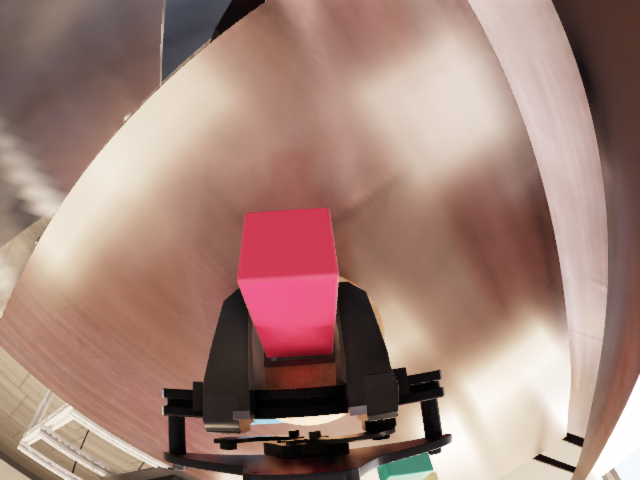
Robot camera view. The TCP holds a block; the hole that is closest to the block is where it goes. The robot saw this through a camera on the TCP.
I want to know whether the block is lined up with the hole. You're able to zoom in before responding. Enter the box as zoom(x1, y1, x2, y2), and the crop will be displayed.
zoom(130, 150, 390, 410)
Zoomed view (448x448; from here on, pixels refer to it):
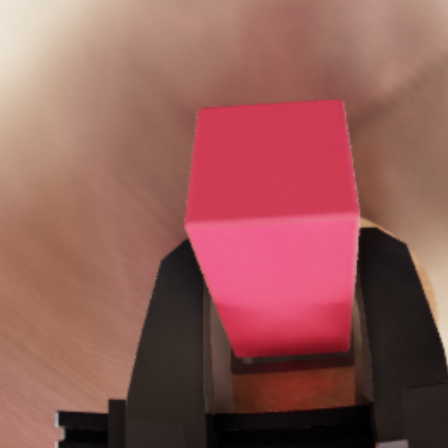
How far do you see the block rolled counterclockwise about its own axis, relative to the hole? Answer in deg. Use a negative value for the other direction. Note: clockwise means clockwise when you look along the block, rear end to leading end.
-0.8
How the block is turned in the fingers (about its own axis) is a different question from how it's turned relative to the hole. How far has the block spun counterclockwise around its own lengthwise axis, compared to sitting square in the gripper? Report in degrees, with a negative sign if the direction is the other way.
-0.4
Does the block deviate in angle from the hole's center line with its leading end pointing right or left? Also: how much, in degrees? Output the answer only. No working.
left, 0.7 degrees
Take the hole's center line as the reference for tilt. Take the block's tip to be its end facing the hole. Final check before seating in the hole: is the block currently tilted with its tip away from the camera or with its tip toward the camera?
It is tilted with its tip 5.1° away from the camera.
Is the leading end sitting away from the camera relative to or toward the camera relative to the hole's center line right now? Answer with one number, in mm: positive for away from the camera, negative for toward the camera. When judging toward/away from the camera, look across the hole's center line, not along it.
0
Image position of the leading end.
(290, 308)
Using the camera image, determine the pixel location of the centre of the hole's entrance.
(298, 311)
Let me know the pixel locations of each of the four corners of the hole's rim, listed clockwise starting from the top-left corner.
(242, 271), (348, 262), (361, 354), (243, 364)
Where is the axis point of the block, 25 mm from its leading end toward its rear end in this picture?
(283, 260)
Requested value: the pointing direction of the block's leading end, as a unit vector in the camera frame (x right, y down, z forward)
[0.00, 0.67, 0.75]
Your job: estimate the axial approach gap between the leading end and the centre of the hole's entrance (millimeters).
3 mm
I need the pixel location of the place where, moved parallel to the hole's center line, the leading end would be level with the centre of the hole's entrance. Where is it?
(291, 313)
